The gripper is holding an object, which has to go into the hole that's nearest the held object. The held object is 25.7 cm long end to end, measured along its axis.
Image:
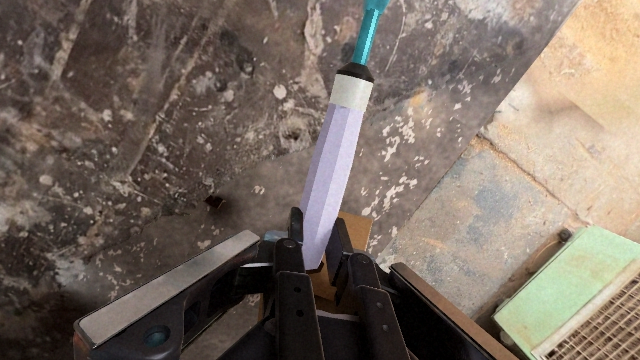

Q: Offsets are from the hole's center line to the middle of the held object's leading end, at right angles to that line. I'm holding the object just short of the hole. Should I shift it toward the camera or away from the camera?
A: I should shift it away from the camera.
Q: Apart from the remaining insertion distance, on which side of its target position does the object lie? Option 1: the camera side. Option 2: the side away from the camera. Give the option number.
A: 1
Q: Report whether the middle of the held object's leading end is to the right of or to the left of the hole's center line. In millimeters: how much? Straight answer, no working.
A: left, 0.4 mm
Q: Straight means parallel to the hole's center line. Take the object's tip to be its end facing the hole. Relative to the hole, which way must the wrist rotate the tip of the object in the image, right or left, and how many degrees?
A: Right, 5 degrees
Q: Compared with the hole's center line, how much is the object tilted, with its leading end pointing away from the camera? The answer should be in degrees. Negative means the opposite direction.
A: 0
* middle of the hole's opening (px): (305, 262)
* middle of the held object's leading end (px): (305, 259)
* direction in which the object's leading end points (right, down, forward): [-0.24, 0.92, 0.29]
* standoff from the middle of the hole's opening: 4.5 mm
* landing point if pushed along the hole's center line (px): (304, 265)
